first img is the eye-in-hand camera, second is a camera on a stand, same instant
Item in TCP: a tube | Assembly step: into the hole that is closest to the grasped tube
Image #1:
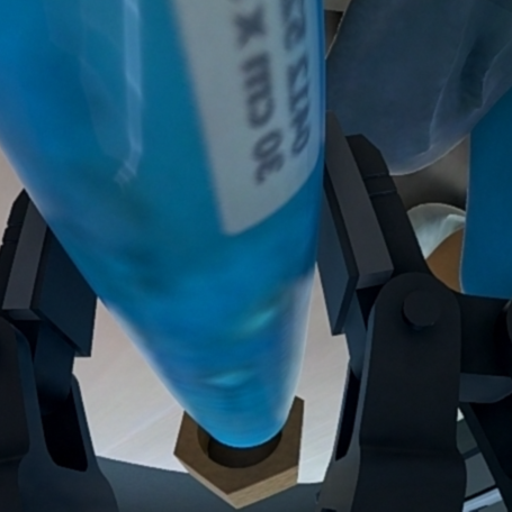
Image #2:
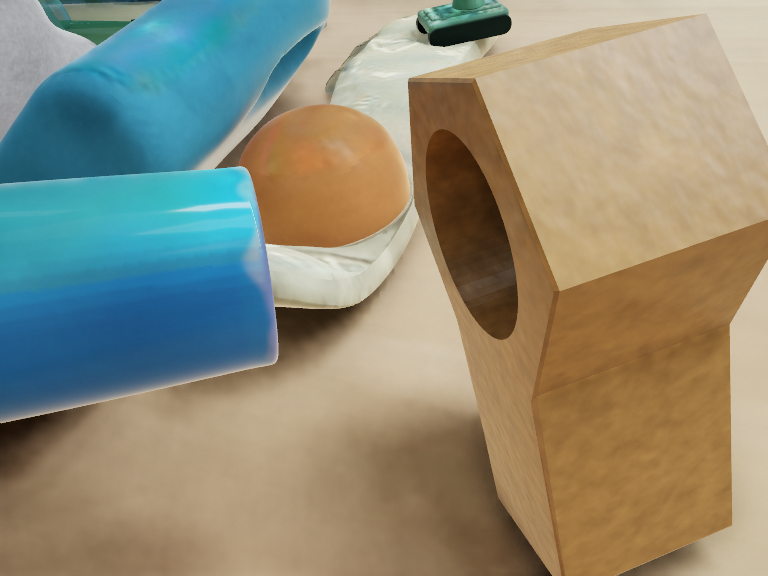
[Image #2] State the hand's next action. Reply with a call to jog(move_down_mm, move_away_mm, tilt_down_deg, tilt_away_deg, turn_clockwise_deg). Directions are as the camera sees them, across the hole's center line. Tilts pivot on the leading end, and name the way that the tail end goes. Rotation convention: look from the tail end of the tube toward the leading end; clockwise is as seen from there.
jog(7.6, -2.9, 9, 5, 0)
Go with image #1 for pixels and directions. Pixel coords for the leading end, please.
(244, 404)
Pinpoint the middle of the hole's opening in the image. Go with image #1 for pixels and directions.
(239, 428)
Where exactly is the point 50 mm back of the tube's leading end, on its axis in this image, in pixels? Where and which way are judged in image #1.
(236, 373)
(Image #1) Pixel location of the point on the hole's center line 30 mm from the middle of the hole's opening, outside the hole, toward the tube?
(233, 409)
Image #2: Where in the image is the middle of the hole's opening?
(466, 236)
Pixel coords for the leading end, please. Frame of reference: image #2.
(262, 265)
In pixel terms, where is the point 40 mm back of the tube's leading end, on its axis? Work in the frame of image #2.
(64, 294)
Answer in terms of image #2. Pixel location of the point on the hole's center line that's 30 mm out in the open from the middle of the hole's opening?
(340, 277)
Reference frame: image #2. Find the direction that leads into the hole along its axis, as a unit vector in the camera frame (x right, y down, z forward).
[0.94, -0.31, 0.16]
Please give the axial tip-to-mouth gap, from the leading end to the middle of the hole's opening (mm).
45 mm
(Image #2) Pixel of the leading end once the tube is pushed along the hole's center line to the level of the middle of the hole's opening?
(453, 206)
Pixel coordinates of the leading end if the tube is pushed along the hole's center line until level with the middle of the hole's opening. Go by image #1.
(252, 434)
